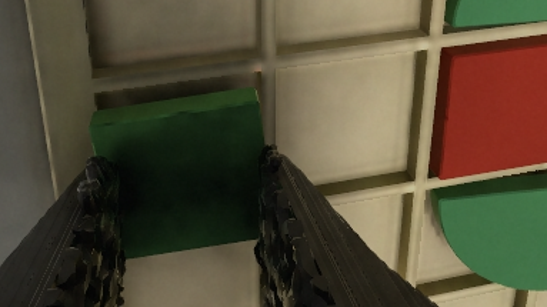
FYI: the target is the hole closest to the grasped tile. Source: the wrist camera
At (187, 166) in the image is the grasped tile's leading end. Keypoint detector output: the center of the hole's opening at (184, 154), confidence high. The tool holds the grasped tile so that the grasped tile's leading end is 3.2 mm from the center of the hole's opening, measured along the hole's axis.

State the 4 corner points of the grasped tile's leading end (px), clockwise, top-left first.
(91, 110), (255, 85), (274, 217), (124, 240)
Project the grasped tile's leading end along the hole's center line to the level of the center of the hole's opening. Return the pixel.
(184, 155)
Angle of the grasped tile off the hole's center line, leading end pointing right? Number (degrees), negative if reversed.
8
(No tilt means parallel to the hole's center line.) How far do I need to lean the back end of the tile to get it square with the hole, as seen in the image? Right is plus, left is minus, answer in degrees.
8°
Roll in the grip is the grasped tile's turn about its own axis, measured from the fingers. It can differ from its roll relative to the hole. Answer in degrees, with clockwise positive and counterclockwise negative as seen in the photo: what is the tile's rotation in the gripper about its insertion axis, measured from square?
-8°
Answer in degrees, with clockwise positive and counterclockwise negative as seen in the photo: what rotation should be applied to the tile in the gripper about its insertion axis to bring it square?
+8°
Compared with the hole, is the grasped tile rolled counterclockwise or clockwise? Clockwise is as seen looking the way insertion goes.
counterclockwise
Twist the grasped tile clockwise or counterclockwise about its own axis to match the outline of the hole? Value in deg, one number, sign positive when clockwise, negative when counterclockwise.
6
